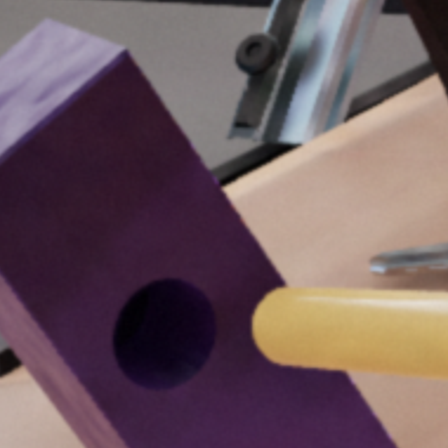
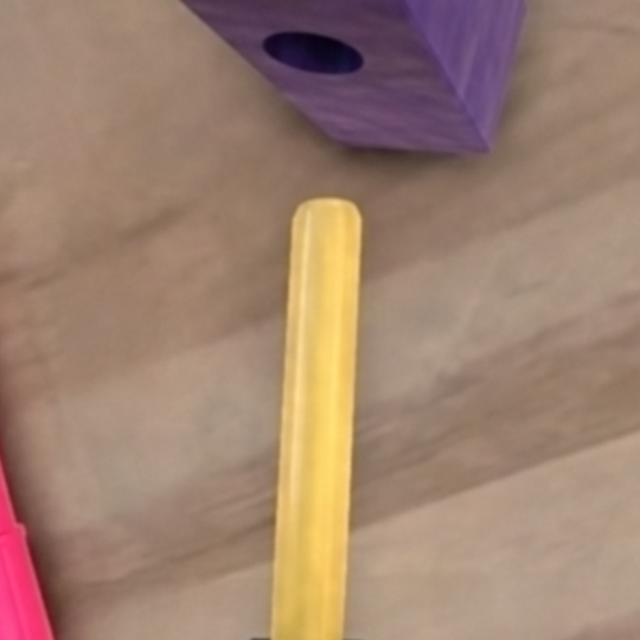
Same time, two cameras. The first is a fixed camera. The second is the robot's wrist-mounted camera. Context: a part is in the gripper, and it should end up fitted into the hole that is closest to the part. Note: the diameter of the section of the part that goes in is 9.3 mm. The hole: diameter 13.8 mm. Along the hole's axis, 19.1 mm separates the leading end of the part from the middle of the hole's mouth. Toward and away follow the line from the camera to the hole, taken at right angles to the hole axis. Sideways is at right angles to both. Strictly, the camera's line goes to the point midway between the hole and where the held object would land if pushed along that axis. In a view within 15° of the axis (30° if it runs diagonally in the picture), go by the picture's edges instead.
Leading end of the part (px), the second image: (327, 208)
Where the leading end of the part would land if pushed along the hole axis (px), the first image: (203, 288)
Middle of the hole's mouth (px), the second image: (312, 54)
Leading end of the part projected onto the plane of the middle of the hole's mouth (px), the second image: (359, 50)
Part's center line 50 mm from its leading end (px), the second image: (309, 577)
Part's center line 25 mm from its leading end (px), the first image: (410, 333)
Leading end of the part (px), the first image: (279, 325)
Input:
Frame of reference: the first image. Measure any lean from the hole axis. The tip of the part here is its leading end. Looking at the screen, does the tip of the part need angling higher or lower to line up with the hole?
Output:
Higher
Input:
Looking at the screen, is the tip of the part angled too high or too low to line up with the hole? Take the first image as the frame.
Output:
Too low
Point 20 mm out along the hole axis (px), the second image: (282, 213)
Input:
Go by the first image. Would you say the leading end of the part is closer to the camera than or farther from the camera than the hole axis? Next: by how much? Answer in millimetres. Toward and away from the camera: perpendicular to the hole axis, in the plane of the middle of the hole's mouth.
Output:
Farther, 1.8 mm
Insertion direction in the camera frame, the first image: [-0.53, -0.23, 0.81]
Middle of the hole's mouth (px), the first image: (165, 334)
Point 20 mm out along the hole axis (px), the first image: (243, 375)
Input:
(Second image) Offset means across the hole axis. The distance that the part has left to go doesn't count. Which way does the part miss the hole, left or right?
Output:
right
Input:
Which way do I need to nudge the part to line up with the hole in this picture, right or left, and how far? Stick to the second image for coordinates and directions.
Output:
Left, 5.9 mm
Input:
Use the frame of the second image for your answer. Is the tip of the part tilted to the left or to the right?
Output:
The tip is tilted to the left.
